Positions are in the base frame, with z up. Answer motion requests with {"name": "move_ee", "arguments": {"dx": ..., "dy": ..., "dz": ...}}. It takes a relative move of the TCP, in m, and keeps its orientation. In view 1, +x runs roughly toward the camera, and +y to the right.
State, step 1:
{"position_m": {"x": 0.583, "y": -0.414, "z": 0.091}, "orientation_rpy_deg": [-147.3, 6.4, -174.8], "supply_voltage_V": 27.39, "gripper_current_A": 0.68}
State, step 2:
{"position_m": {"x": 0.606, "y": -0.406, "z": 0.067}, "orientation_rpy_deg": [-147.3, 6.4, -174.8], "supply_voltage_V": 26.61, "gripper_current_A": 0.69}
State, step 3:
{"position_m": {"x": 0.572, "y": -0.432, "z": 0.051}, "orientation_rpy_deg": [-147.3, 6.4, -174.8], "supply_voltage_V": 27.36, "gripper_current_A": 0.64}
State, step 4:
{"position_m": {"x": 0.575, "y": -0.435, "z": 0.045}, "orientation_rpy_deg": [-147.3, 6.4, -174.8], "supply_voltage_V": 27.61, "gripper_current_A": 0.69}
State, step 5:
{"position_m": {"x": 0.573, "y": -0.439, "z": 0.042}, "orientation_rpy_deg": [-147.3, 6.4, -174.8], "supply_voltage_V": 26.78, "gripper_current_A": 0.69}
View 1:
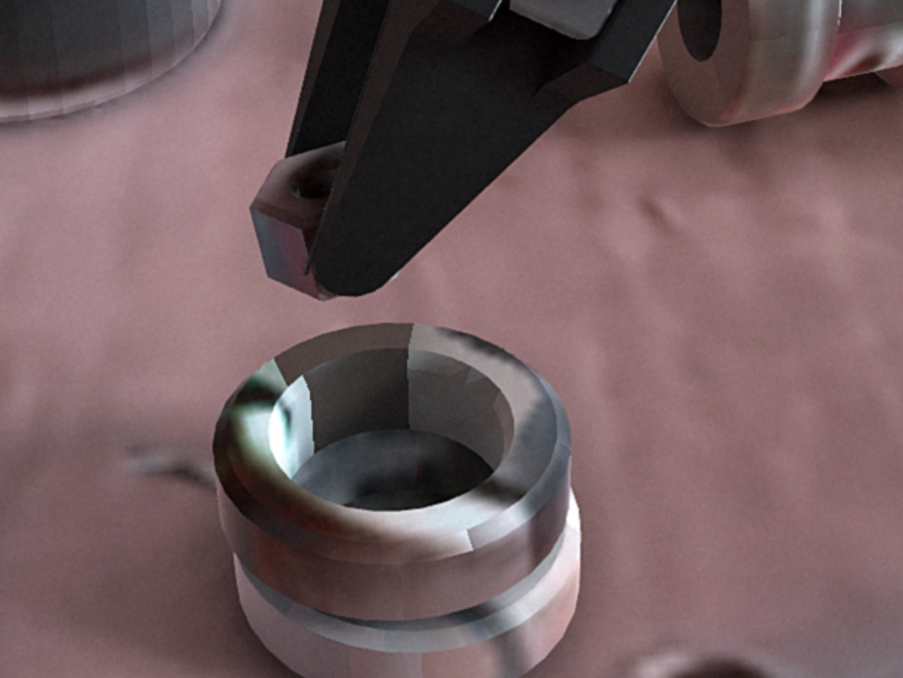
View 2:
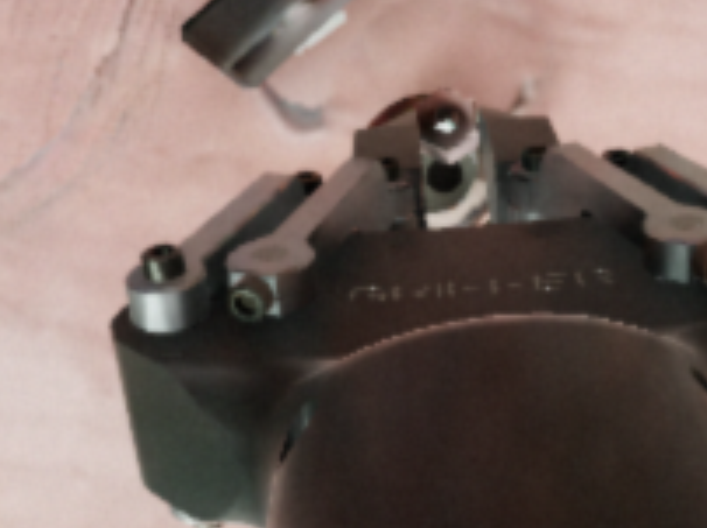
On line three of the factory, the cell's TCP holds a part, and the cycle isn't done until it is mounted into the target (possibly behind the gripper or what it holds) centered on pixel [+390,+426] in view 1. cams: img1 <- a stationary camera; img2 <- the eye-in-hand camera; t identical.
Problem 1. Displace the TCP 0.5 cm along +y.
{"name": "move_ee", "arguments": {"dx": 0.000, "dy": 0.005, "dz": 0.000}}

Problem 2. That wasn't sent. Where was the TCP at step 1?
{"x": 0.583, "y": -0.414, "z": 0.091}
